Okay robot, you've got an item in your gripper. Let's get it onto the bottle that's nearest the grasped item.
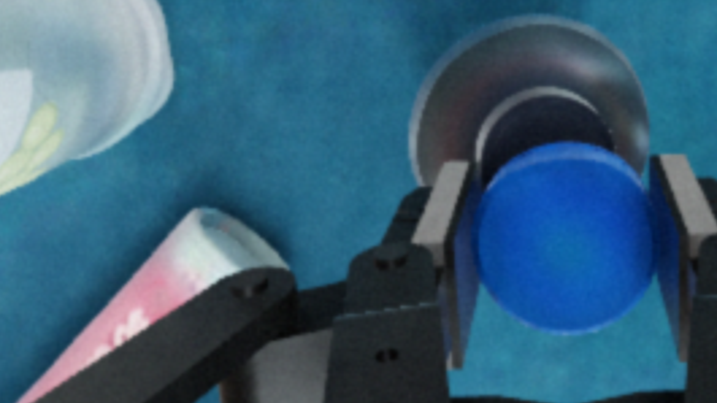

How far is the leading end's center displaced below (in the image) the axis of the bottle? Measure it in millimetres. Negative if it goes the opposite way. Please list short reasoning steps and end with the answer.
Leading end at x=565, y=223, bottle at x=551, y=165
Gap along the axis ≈ 2.2 mm
Pushed straight on, it lands at x=564, y=220
Its miss has a component of 55.9 px toward the bottom of the picture
Scale that way ≈ 5.02 px/mm
Offset = 55.9 / 5.02 = 11.1 mm
Answer: +11.1
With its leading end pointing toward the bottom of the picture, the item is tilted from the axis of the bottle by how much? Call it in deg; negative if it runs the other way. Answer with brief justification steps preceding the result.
Leading end at x=565, y=223
10 mm back along its center line: x=566, y=238
If it were straight, that would be at x=573, y=237
The difference has a component of 1.3 px toward the bottom of the picture
At about 5.45 px/mm, that's 1.3 / 5.45 = 0.2 mm
Its back end leans asin(0.2 / 10) = 1° that way, so its leading end points toward the top of the picture
Answer: -1
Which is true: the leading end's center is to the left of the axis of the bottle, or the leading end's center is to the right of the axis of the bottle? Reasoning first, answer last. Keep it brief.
Leading end at x=565, y=223, bottle at x=551, y=165
Gap along the axis ≈ 2.2 mm
Pushed straight on, it lands at x=564, y=220
Its miss has a component of 13.4 px right
Scale that way ≈ 4.98 px/mm
Offset = 13.4 / 4.98 = 2.7 mm
Answer: Right
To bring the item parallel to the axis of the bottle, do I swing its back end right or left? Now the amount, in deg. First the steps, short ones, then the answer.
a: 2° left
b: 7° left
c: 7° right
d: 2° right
Leading end at x=565, y=223
10 mm back along its center line: x=566, y=238
If it were straight, that would be at x=573, y=237
The difference has a component of 6.6 px left
At about 5.4 px/mm, that's 6.6 / 5.4 = 1.2 mm
Its back end leans asin(1.2 / 10) = 7° that way, so its leading end points right
Answer: c
